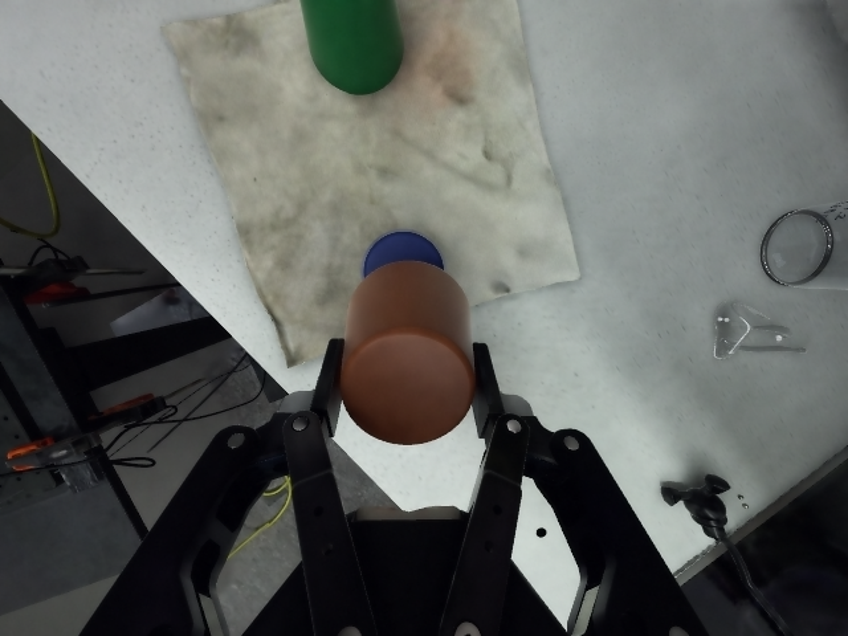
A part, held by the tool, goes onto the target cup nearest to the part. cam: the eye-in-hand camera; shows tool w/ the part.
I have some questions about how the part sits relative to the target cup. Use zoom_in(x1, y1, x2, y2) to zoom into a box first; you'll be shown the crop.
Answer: zoom_in(280, 170, 550, 440)
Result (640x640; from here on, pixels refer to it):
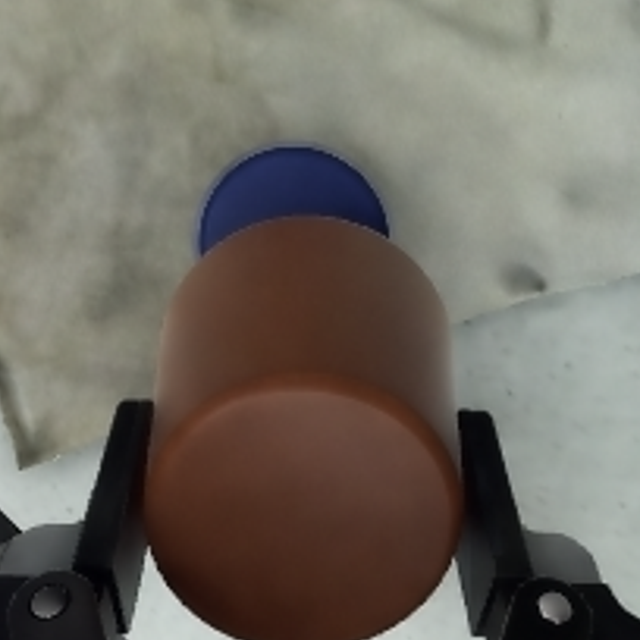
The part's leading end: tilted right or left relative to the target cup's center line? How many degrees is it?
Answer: 1° right
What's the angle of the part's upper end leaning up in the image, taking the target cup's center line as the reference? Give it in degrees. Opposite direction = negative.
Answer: -11
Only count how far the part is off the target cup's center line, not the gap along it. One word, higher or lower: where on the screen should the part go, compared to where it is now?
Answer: higher
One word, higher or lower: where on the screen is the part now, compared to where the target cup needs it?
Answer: lower
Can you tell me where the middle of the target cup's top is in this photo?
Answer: (294, 243)
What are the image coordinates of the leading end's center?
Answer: (307, 359)
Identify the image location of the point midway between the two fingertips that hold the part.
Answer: (307, 422)
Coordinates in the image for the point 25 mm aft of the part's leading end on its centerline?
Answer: (307, 395)
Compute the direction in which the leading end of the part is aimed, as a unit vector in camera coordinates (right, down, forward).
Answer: [-0.04, -0.33, 0.94]
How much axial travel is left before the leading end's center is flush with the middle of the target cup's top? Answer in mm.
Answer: Hard to tell when looking along the axis: about 0 to 15 mm. A look from the side would help.
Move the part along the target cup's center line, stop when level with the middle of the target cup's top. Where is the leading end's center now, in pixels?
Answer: (307, 353)
